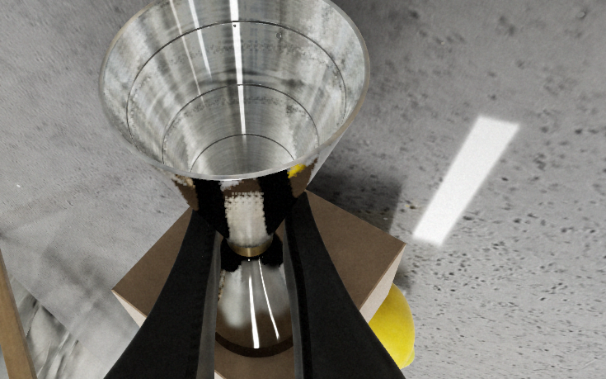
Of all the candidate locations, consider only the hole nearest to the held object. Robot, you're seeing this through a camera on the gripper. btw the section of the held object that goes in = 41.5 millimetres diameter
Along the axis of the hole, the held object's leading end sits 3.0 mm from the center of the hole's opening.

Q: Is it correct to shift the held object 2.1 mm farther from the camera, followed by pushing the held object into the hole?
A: No. That move goes the wrong way. Swing the held object's back end 4° farther from the camera, pivoting on its leading end. Shift the held object 2.1 mm closer to the camera. Then push it straight in.
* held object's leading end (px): [256, 293]
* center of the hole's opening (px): [257, 301]
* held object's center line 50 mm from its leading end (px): [249, 232]
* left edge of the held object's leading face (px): [201, 302]
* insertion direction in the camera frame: [0.12, 0.51, 0.85]
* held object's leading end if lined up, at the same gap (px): [257, 298]
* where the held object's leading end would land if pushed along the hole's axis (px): [256, 296]
